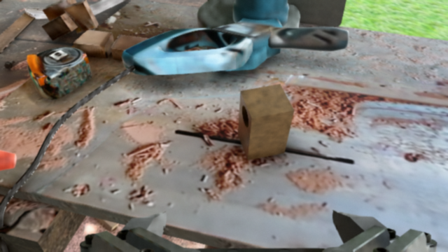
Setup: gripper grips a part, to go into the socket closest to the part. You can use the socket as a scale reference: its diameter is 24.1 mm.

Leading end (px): (14, 160)
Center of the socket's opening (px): (245, 116)
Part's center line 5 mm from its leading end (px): (8, 160)
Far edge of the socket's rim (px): (242, 117)
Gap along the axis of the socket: 235.6 mm
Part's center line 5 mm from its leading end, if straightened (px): (8, 162)
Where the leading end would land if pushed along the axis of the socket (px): (245, 117)
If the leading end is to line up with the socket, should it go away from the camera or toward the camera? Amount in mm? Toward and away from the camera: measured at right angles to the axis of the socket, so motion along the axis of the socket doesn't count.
Unclear from this view: probably between 13.0 mm toward and 7.0 mm away. A closer look or another angle would help.
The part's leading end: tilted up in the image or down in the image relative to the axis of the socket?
Down
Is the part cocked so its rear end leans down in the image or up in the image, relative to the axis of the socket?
Up
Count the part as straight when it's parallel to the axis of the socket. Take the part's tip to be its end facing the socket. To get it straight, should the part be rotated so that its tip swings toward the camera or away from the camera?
Toward the camera
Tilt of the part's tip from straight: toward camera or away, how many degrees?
Away, 6°
